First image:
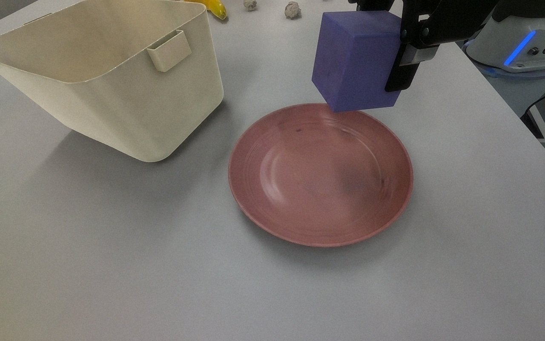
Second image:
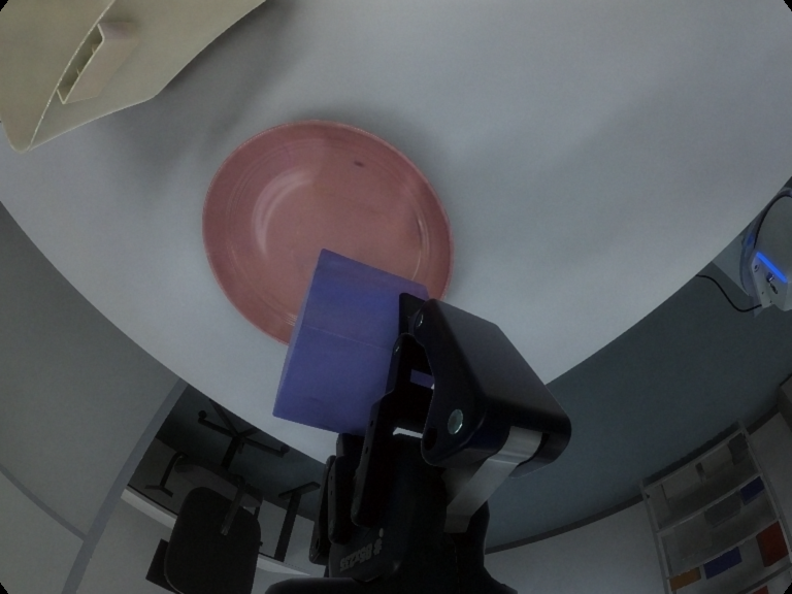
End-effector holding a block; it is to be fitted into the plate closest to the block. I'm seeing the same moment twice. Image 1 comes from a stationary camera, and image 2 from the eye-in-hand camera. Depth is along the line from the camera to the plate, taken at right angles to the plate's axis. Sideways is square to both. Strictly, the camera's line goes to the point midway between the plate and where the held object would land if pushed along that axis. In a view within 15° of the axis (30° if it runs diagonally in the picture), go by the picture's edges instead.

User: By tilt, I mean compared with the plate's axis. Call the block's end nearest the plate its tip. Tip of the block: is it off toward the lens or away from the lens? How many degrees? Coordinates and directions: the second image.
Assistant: Away from the lens, 4°

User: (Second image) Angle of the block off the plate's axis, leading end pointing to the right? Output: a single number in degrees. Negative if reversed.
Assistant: -8

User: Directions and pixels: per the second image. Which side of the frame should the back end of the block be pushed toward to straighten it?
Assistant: Left

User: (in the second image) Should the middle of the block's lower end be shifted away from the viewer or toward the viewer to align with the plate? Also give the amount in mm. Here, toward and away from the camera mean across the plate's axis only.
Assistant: 21.5 mm away

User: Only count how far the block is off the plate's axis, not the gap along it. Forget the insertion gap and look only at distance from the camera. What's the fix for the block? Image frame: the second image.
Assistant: Move it away from the camera.
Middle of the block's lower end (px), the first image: (349, 92)
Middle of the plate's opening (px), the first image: (315, 157)
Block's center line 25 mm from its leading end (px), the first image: (357, 66)
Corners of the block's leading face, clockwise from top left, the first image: (310, 80), (362, 76), (394, 107), (333, 113)
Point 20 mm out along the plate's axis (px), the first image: (316, 145)
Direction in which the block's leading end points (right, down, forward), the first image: [-0.02, 0.67, 0.74]
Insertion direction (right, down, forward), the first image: [0.10, 0.60, 0.80]
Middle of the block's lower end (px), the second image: (355, 310)
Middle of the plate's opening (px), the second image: (315, 259)
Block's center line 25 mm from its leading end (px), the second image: (353, 340)
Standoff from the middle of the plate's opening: 62.2 mm
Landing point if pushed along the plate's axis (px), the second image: (372, 258)
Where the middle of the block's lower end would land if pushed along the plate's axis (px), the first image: (340, 138)

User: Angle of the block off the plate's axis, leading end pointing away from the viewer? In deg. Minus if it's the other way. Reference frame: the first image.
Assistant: -7

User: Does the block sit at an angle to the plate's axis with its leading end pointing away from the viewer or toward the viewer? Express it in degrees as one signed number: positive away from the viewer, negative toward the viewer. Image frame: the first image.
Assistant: -7
